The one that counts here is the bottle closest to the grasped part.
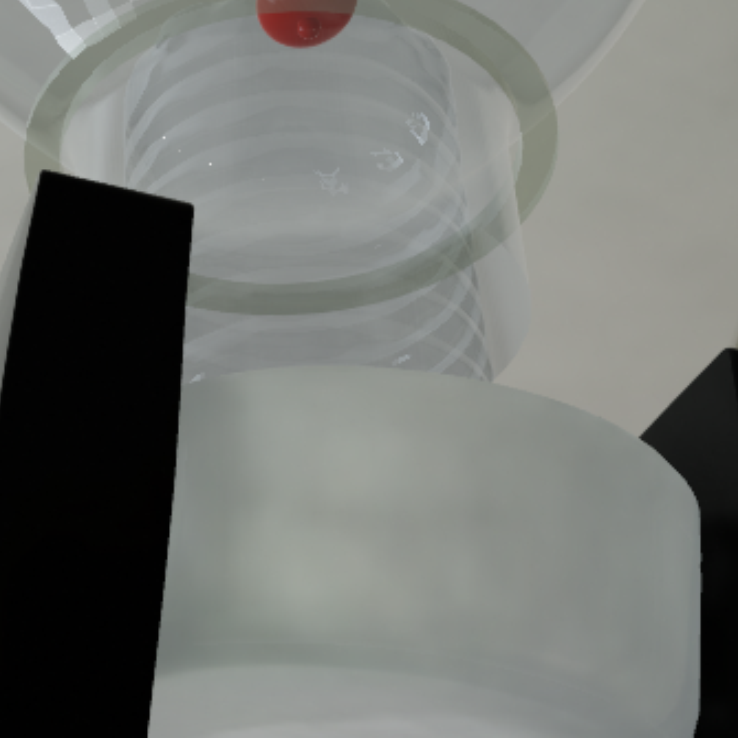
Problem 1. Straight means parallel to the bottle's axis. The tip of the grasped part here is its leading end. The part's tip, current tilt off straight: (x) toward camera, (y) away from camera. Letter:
x

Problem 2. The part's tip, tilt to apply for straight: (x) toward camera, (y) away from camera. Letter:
y

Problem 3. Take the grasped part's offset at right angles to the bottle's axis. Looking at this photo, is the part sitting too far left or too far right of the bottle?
It's sitting too far right.

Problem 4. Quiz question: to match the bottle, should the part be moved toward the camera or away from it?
Toward it

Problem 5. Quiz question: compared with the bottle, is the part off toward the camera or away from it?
Away from it

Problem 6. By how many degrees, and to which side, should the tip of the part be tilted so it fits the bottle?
8° to the left

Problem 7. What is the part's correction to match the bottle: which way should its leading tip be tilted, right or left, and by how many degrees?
Left, 8 degrees

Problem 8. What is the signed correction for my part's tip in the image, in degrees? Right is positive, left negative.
-8°
